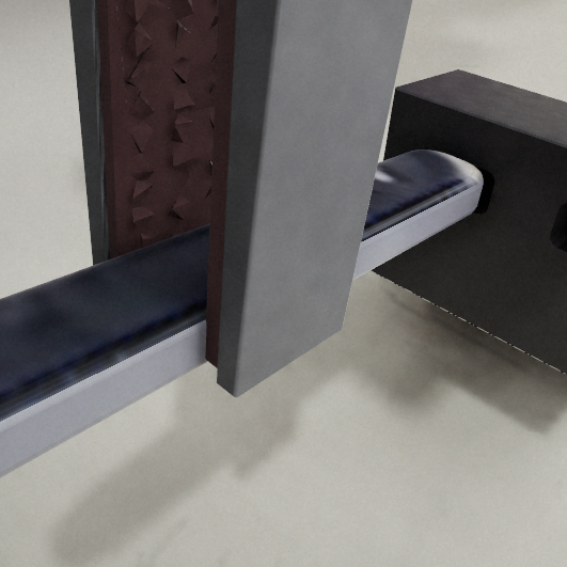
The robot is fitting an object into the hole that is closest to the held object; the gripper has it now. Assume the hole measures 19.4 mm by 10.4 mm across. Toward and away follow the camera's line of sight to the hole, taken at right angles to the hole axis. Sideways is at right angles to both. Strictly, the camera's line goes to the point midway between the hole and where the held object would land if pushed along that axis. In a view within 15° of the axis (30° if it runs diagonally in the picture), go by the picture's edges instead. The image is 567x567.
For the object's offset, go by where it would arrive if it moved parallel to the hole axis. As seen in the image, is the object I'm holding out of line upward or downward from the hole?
upward
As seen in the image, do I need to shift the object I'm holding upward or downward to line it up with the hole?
downward
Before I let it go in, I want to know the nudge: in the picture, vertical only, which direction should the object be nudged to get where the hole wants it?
Down
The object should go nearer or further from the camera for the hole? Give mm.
Further, 3.1 mm.
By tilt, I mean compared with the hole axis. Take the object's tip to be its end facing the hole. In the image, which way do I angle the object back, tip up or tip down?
Tip up
